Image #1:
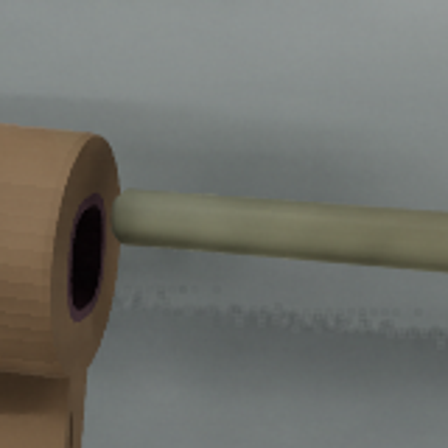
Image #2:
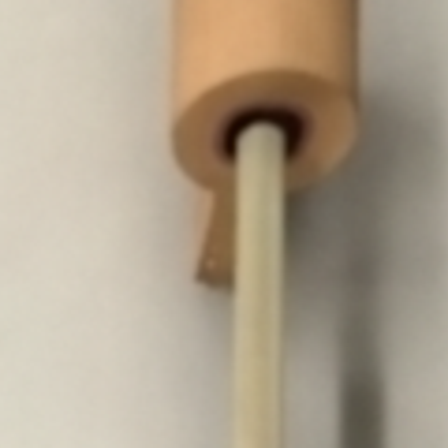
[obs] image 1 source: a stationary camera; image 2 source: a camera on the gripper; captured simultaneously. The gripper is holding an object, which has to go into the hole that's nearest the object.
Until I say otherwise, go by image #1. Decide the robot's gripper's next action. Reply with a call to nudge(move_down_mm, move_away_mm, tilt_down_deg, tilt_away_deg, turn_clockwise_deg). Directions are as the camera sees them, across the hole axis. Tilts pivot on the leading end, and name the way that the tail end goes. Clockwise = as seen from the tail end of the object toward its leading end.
nudge(3.1, 1.5, 2, 0, 0)

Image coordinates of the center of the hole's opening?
(86, 257)

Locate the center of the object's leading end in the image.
(115, 215)

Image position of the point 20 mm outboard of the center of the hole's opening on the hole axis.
(367, 289)

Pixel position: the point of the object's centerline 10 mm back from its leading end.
(256, 227)

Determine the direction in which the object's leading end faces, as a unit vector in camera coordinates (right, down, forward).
[-0.97, -0.10, 0.21]

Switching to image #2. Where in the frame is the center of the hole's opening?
(263, 136)

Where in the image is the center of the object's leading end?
(261, 135)

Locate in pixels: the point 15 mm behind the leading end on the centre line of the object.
(260, 301)

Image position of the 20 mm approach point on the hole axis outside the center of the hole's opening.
(260, 358)

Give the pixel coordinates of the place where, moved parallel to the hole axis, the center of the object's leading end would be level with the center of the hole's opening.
(261, 110)

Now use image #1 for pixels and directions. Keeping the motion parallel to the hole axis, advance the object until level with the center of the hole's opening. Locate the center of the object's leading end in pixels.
(85, 212)
